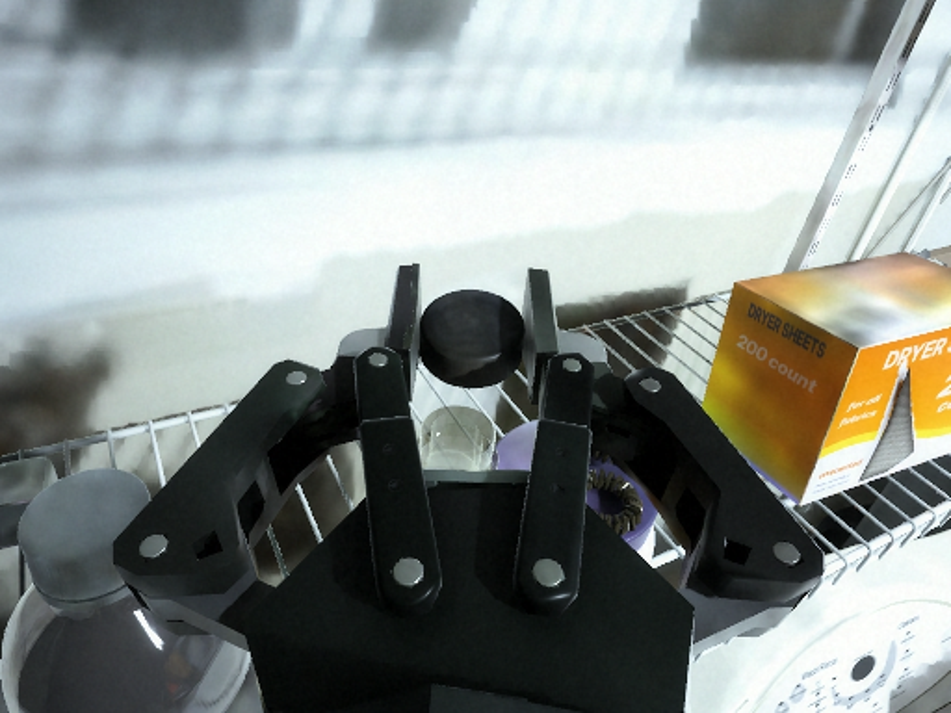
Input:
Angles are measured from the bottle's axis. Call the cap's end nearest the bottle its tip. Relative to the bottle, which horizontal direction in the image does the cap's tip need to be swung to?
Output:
Left
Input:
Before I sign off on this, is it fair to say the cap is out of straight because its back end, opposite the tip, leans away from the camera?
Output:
No
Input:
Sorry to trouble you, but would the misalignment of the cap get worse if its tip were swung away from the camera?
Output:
Yes
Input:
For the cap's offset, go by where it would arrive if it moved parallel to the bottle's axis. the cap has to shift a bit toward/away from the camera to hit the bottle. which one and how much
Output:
away, 2.0 mm
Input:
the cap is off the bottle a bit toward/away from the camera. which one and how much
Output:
toward, 2.0 mm
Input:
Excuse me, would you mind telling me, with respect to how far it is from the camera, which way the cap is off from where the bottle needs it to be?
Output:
Too near the camera
